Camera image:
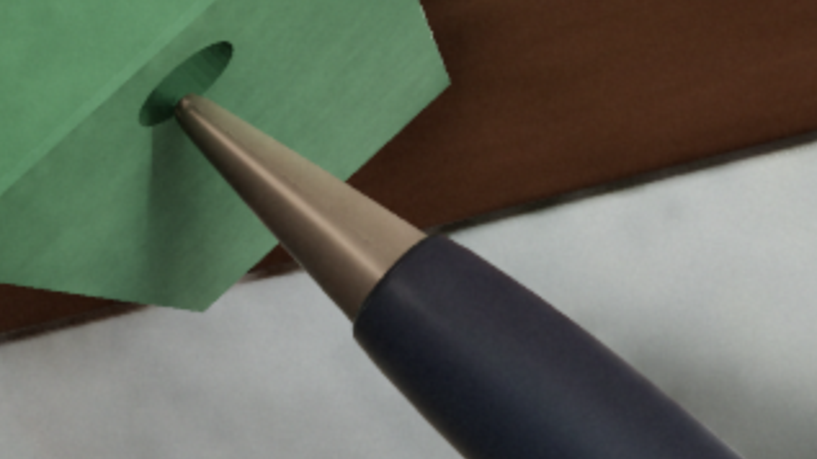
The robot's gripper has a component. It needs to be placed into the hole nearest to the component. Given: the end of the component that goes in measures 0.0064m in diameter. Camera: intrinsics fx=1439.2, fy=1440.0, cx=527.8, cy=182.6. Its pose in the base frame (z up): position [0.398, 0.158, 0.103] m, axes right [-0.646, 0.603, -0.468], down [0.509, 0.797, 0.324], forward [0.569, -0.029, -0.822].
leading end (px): (179, 101)
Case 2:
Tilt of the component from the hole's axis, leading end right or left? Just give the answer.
left
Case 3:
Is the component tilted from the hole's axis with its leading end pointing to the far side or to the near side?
far side
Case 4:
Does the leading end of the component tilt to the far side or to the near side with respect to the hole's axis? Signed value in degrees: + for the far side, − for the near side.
2
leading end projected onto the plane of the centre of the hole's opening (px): (169, 90)
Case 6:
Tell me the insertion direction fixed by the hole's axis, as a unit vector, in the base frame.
[0.14, -0.99, 0.00]
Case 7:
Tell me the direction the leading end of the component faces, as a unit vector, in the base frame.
[0.23, -0.97, 0.04]
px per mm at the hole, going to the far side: 5.3
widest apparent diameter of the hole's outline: 122 px
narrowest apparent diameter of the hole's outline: 38 px
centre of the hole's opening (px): (186, 84)
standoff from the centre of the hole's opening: 0.0009 m
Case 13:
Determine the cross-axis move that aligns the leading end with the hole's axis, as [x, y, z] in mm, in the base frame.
[0.1, 0.0, -1.6]
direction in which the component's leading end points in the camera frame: [-0.76, -0.64, 0.13]
